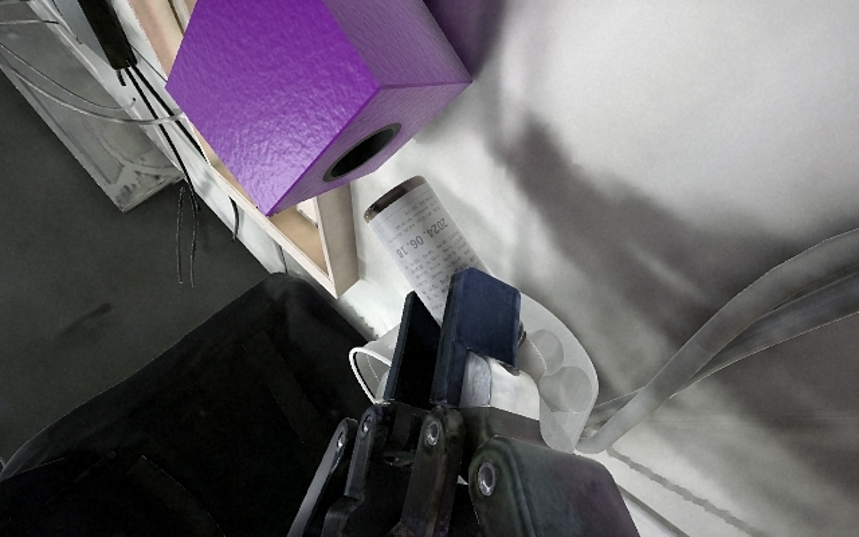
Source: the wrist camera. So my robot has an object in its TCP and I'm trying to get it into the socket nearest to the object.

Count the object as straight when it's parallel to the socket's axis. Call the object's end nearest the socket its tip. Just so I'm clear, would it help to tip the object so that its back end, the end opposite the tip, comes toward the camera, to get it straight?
No

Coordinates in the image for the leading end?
[391, 194]

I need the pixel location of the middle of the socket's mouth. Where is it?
[362, 153]

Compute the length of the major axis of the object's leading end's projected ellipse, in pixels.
73

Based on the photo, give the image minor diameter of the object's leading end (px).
9

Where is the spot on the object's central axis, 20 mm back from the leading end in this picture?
[426, 245]

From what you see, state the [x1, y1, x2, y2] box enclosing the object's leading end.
[361, 172, 421, 215]

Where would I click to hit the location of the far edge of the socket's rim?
[367, 160]

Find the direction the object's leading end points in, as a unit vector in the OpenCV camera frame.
[-0.57, -0.82, -0.10]

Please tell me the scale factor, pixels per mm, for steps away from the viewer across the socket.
0.7

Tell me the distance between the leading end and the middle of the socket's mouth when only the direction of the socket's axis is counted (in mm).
15.9

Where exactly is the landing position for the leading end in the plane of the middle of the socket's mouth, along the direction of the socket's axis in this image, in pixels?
[361, 152]

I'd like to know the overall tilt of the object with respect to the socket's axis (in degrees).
2.7

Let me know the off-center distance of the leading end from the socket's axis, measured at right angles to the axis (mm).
2.5
